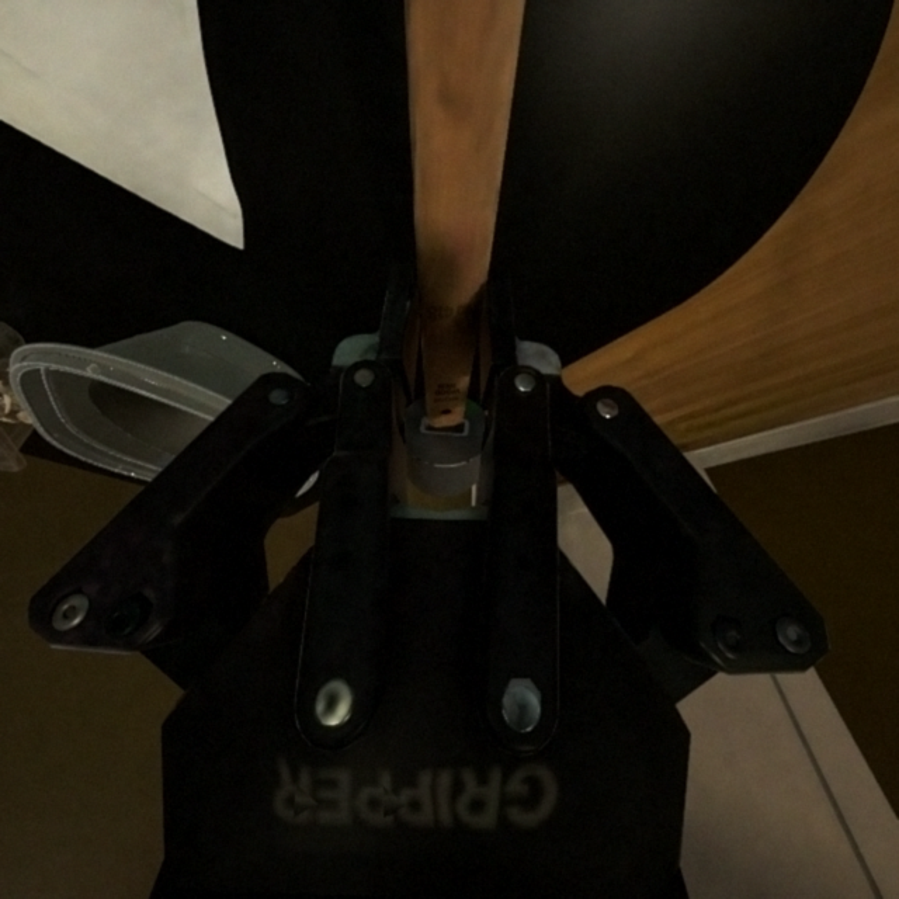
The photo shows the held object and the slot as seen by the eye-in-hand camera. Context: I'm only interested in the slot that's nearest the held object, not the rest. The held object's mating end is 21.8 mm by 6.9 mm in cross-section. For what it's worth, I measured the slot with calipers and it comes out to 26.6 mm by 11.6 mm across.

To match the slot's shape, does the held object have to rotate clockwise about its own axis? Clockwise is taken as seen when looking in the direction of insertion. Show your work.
Across its leading end, its midline runs from (434, 423) to (455, 421)
Matched to the slot, that would run from (434, 421) to (455, 423)
So it's rolled about 12° counterclockwise
So: Yes

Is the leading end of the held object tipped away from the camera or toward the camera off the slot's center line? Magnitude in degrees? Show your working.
Leading end at (444, 422)
50 mm back along its center line: (447, 378)
If it were straight, that would be at (447, 357)
The difference has a component of 17.6 px toward the camera
At about 1.34 px/mm, that's 17.6 / 1.34 = 13.1 mm
Its tail end leans asin(13.1 / 50) = 15° that way, so its leading end points away from the camera
So: 15 degrees away

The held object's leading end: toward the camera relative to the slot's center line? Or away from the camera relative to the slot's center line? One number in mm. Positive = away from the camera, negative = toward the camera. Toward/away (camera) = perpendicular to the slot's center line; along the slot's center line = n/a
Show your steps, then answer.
Leading end at (444, 422), slot at (444, 425)
Gap along the axis ≈ 3.5 mm
Pushed straight in, it lands at (444, 425)
Its miss has a component of 0.0 px away from the camera
Scale that way ≈ 1.17 px/mm
Offset = 0.0 / 1.17 = 0.0 mm
So: 0.0
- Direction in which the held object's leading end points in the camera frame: [-0.04, 0.33, 0.94]
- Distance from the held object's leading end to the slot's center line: 0.1 mm
